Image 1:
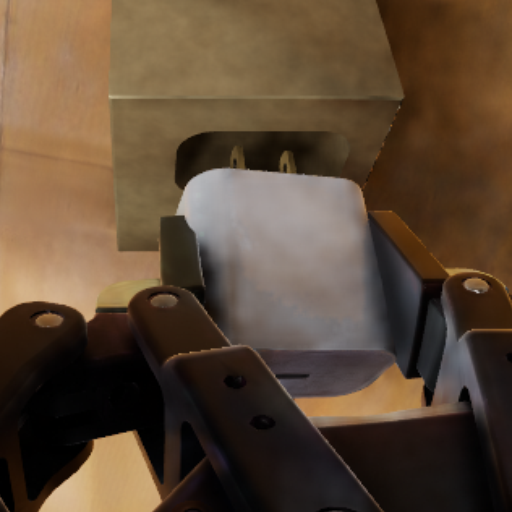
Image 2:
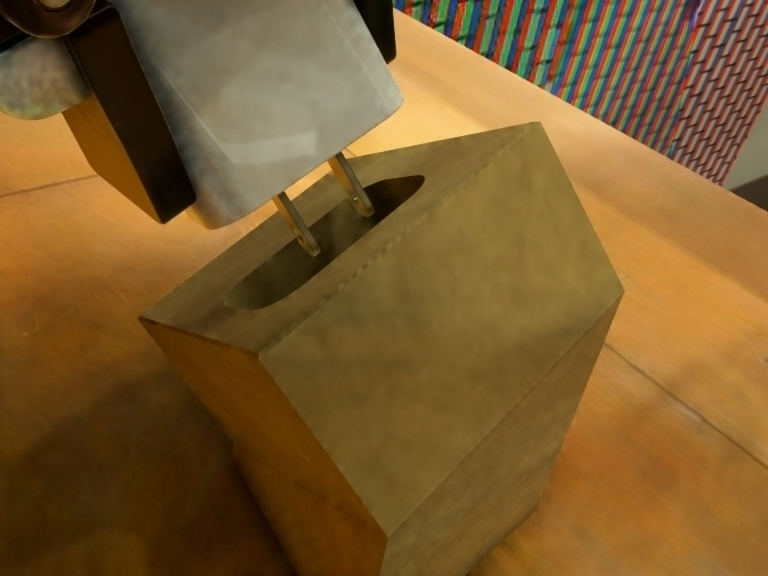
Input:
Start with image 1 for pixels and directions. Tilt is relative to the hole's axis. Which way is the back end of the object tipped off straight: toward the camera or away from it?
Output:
The back end is tipped toward the camera.

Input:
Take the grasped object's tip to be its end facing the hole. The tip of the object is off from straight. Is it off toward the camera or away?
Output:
away

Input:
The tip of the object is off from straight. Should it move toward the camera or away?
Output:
toward

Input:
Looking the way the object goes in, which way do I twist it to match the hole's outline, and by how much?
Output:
Counterclockwise, 9.3°

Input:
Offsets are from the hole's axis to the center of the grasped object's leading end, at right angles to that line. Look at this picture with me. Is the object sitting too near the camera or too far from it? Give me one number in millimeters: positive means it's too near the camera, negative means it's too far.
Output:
+6.3 mm

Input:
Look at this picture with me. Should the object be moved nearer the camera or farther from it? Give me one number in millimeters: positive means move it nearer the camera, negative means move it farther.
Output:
-6.3 mm

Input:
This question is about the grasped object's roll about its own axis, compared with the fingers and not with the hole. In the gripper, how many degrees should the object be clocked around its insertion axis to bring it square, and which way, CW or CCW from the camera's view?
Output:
9.4° CCW

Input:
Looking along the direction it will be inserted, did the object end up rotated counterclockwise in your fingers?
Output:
No

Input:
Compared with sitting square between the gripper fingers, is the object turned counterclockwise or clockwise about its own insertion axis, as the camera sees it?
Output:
Clockwise
